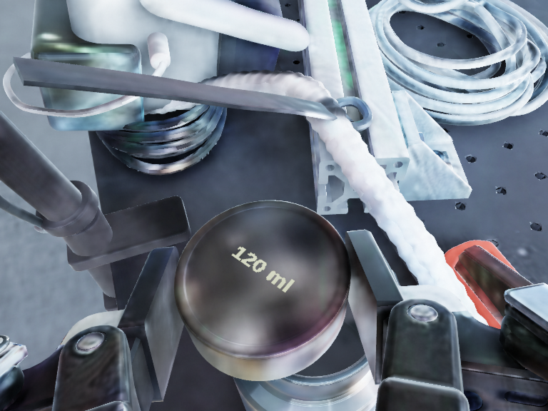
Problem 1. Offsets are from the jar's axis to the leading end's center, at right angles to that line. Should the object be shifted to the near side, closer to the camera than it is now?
Yes
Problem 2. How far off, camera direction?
1.4 mm too far from the camera.
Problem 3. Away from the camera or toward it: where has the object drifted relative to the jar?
Away from it
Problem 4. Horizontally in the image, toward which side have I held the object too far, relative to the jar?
The left.
